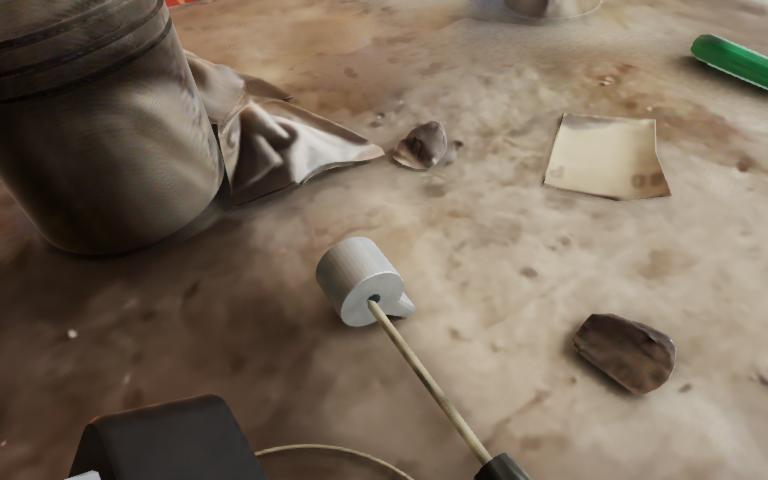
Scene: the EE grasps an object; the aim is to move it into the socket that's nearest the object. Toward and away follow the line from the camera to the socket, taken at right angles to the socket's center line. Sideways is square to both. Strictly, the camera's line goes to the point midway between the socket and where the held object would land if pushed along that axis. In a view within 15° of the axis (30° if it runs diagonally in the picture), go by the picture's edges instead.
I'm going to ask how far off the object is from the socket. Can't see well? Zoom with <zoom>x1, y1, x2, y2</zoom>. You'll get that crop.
<zoom>320, 240, 420, 340</zoom>
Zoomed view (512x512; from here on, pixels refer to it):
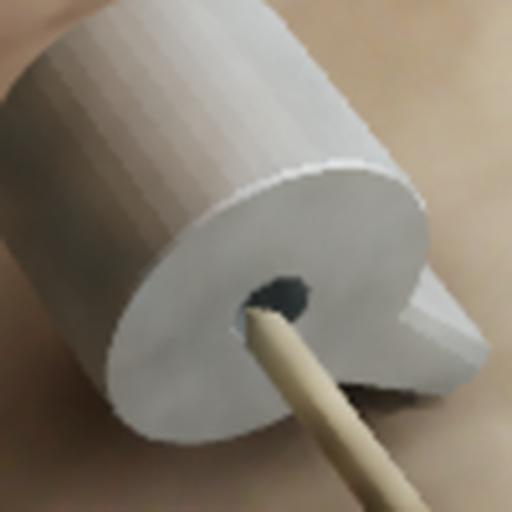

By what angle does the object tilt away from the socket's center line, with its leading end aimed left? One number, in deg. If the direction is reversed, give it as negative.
1

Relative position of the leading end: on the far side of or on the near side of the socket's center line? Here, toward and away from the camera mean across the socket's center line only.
Near side

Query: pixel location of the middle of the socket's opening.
(271,309)

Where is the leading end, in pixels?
(246,307)

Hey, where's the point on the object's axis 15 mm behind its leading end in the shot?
(341,436)

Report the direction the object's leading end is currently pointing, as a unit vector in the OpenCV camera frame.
[-0.51, -0.59, 0.63]

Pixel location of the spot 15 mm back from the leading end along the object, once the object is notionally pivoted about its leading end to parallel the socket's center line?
(339,438)

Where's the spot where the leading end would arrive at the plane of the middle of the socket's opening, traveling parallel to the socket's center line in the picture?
(230,284)
